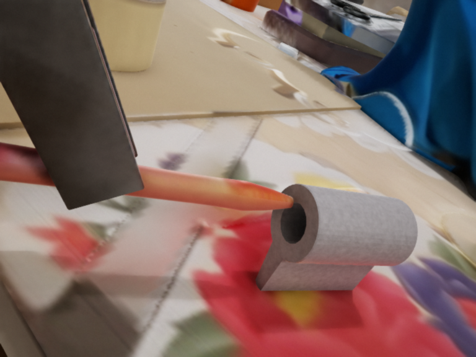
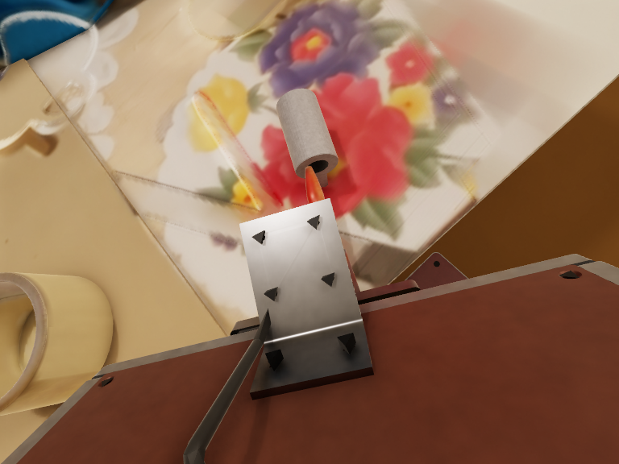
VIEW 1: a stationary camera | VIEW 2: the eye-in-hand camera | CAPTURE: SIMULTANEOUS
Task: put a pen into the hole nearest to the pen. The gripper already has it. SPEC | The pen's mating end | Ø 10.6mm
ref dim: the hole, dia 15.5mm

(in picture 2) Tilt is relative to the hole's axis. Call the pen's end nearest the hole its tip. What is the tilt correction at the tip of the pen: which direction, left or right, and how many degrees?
Left, 4°
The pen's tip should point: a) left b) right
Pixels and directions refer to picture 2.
a
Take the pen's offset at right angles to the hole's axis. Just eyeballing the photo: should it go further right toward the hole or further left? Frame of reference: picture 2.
It should go further right.
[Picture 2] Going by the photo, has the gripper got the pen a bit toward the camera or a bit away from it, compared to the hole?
A bit toward the camera, 5.2 mm.
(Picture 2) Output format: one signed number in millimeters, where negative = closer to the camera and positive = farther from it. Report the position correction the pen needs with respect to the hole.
5.2
